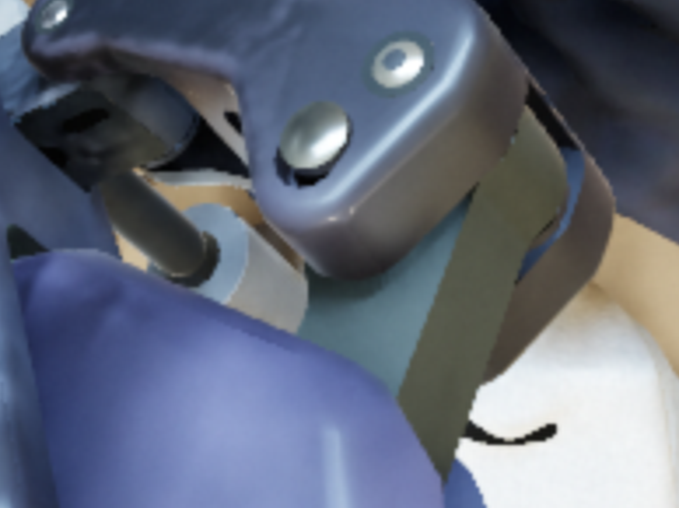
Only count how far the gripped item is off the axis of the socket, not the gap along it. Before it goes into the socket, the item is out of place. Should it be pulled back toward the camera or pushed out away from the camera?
Pushed out
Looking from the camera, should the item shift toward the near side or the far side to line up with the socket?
Far side
